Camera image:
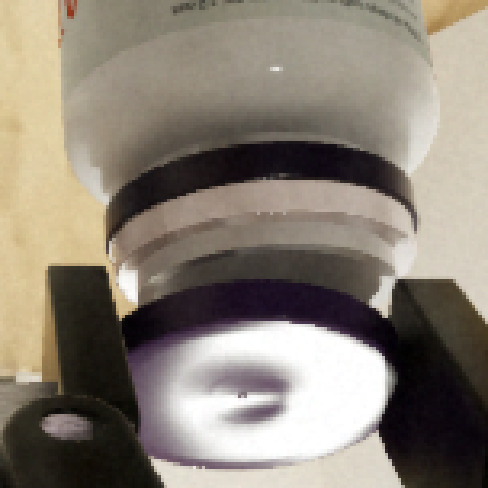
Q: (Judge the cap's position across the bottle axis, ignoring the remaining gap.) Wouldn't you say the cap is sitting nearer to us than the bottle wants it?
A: No

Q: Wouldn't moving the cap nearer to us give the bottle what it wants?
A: Yes

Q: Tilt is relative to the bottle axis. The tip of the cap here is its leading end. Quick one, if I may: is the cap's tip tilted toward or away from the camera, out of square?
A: Away

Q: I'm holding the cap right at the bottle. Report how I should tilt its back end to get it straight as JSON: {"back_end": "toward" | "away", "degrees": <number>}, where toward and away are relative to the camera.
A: {"back_end": "away", "degrees": 12}

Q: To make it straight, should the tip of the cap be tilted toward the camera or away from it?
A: The tip should be tilted 12° toward the camera.

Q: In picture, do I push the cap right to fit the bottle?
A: Yes
